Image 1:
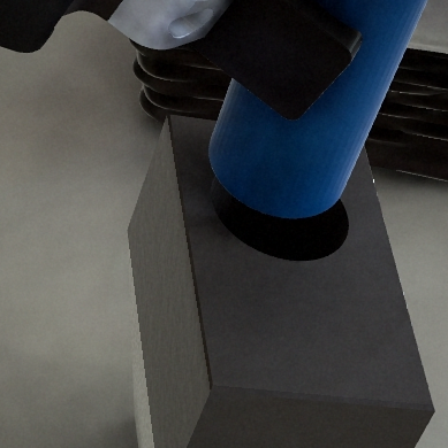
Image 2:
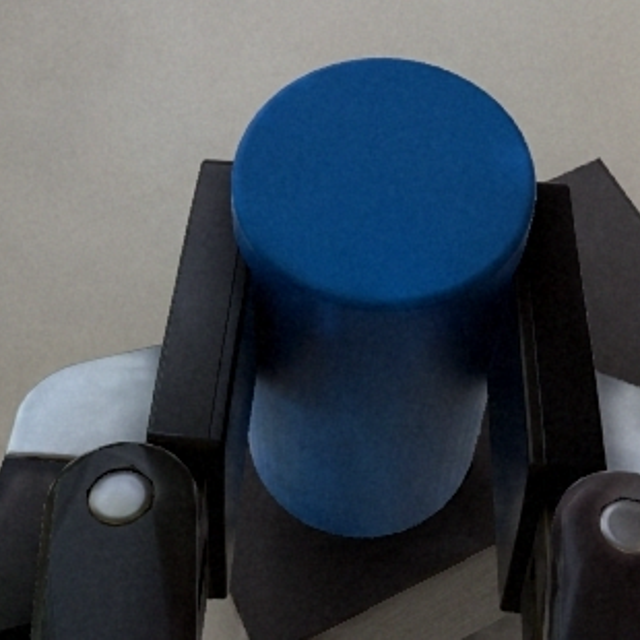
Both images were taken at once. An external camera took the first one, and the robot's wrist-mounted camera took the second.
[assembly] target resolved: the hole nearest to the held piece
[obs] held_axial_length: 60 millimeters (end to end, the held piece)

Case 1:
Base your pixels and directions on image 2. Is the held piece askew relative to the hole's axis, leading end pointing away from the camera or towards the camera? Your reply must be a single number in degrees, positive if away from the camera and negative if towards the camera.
0.5
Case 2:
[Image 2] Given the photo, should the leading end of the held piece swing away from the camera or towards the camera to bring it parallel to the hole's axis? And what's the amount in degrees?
towards, 0.5°
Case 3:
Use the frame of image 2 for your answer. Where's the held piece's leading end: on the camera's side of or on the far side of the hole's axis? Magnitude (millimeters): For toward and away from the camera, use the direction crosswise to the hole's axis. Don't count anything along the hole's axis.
camera's side, 4 mm
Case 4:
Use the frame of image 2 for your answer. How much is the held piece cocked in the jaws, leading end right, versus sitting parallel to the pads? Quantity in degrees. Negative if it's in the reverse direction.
0.1
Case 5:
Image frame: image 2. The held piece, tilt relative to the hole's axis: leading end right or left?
left
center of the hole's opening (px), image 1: (280, 207)
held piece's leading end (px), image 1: (276, 166)
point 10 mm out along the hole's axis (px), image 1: (295, 171)
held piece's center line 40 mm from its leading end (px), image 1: (335, 19)
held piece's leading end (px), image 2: (362, 428)
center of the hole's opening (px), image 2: (367, 427)
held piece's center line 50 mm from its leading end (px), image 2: (380, 226)
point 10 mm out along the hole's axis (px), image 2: (364, 396)
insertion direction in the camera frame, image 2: [0.05, 0.62, 0.78]
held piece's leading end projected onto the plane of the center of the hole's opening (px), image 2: (364, 456)
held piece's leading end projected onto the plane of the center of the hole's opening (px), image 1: (263, 198)
